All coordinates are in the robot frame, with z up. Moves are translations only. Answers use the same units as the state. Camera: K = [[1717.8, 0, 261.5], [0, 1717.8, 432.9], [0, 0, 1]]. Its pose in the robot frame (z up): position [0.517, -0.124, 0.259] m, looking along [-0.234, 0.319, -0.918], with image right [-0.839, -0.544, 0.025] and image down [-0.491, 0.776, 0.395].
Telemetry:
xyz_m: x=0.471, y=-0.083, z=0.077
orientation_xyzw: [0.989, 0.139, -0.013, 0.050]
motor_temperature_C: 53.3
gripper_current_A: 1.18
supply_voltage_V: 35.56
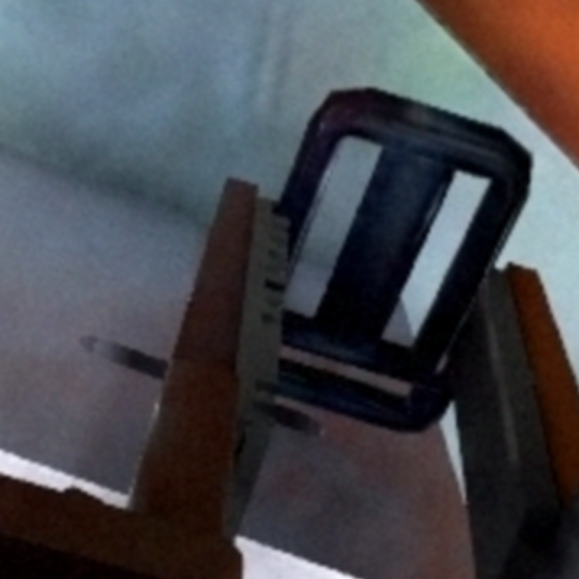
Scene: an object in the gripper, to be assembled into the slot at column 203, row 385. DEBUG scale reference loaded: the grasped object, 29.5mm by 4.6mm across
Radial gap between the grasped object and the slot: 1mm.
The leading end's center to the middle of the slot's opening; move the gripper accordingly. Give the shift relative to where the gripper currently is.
x=0.012, y=0.006, z=-0.002

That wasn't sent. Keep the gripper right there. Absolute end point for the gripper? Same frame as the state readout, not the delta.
x=0.471, y=-0.083, z=0.077
